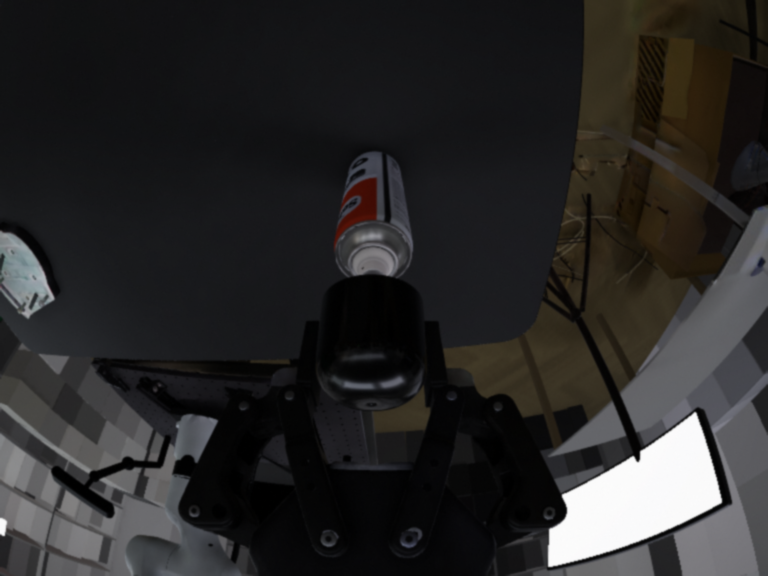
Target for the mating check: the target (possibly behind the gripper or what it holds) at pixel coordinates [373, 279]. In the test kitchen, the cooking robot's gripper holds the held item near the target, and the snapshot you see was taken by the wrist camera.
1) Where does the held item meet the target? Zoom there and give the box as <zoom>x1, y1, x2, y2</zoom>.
<zoom>210, 220, 430, 440</zoom>
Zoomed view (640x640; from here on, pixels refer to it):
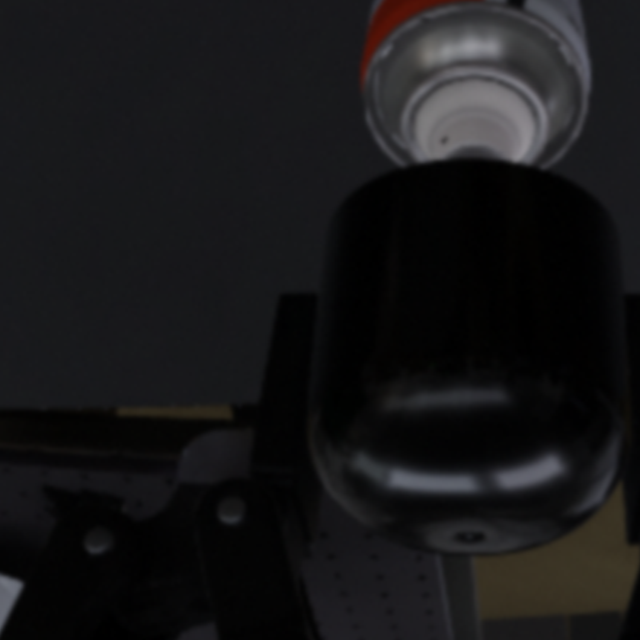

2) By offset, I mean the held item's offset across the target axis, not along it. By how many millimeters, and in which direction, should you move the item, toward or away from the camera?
4 mm away from the camera

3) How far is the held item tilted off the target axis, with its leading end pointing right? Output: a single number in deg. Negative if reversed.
0

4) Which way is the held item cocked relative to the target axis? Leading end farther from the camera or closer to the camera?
closer

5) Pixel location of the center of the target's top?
[474, 173]

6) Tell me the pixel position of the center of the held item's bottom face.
[472, 253]

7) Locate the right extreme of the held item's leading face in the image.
[619, 255]

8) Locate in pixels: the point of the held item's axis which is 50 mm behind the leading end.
[469, 522]

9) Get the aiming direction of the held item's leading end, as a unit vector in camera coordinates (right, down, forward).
[-0.01, -0.78, 0.62]

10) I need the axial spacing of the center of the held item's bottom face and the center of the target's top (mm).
27 mm

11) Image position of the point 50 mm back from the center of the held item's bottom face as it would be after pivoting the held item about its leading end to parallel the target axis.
[470, 495]

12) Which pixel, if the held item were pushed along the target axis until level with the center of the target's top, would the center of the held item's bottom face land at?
[473, 158]
